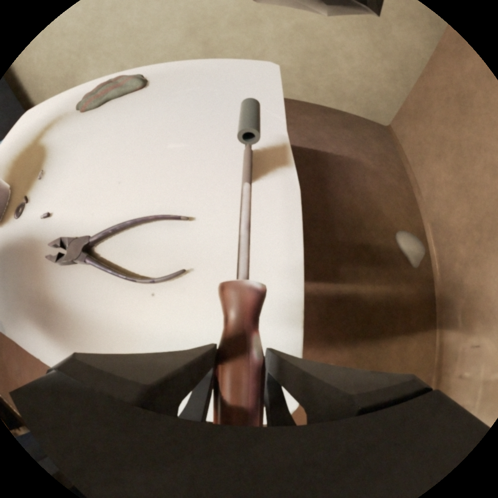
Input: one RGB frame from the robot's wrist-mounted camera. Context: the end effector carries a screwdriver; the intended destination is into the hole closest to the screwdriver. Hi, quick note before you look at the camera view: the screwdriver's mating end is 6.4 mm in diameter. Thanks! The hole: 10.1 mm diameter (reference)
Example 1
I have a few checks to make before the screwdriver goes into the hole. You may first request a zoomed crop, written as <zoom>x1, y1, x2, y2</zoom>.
<zoom>200, 100, 300, 200</zoom>
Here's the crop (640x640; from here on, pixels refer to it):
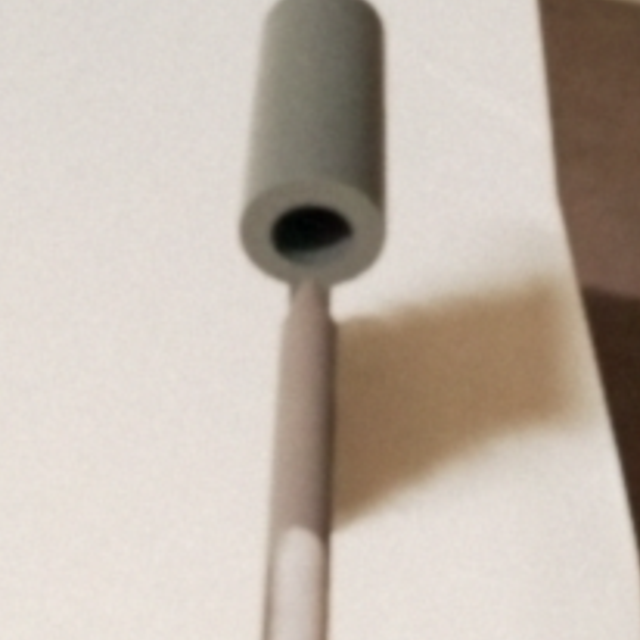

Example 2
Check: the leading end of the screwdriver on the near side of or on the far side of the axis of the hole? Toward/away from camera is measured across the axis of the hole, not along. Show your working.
Leading end at (311, 284), hole at (312, 236)
Gap along the axis ≈ 13.2 mm
Pushed straight in, it lands at (314, 212)
Its miss has a component of 23.4 px to the near side
Scale that way ≈ 6.26 px/mm
Offset = 23.4 / 6.26 = 3.7 mm
So: Near side

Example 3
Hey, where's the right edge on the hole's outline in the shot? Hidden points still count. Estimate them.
(355, 238)

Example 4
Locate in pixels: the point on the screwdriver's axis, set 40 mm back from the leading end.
(298, 556)

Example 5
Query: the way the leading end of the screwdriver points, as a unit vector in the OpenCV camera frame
[0.03, -0.93, 0.36]

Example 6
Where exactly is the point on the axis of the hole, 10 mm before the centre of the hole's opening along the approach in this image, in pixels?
(309, 289)

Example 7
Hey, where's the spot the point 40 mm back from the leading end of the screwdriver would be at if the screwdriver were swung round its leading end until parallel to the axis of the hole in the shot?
(297, 564)
